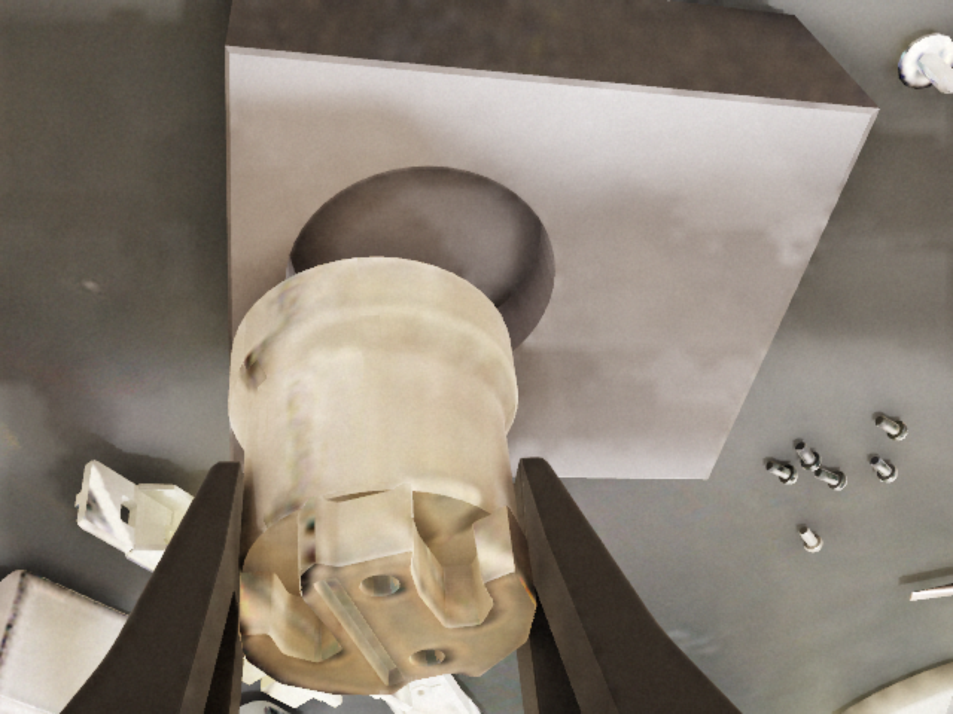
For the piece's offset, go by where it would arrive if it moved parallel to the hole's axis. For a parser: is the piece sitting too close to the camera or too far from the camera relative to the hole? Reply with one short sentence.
It is too far from the camera.
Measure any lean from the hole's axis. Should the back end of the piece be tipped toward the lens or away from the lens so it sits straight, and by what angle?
Toward the lens, 4°
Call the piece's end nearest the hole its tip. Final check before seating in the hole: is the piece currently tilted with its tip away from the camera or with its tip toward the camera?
It is tilted with its tip 4° toward the camera.
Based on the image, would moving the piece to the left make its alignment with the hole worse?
Yes
